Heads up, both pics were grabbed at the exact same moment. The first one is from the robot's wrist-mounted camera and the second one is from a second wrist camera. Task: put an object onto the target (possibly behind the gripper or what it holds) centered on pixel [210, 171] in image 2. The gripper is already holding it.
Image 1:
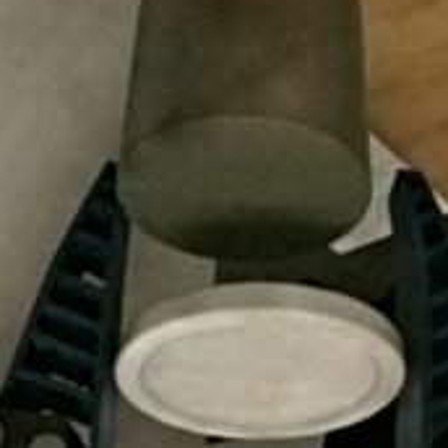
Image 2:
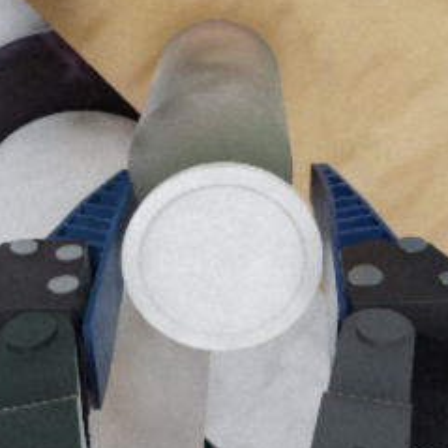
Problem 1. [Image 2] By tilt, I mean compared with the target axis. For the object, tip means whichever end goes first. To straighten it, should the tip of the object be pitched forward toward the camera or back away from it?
The tip should be pitched forward toward the camera.
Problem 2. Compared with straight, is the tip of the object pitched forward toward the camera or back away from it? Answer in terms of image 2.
The tip is pitched back away from the camera.
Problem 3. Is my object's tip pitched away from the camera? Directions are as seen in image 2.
Yes.
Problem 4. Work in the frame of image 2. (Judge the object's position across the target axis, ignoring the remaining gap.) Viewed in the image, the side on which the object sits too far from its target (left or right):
Right
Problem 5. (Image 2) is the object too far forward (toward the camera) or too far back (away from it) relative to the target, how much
too far back, 10.0 mm
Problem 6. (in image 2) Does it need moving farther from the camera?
No.
